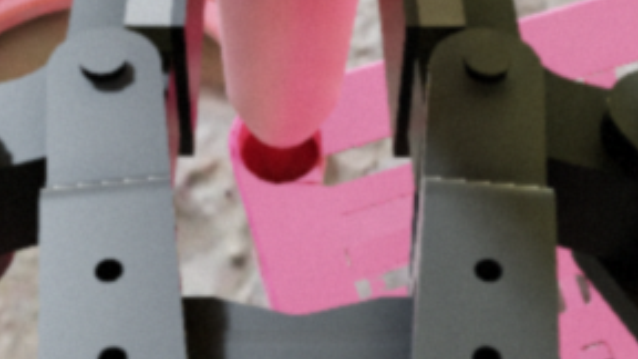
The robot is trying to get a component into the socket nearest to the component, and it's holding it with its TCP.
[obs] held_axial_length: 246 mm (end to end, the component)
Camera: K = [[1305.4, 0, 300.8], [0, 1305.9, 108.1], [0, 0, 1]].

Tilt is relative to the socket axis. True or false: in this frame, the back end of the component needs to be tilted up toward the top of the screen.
False
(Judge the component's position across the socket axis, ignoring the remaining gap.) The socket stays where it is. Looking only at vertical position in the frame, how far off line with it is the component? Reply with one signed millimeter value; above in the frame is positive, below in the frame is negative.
+1.5 mm
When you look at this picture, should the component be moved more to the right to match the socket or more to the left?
left
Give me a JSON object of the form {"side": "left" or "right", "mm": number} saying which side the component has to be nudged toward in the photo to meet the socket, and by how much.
{"side": "left", "mm": 0.9}
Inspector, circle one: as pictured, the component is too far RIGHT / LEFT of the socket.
Right
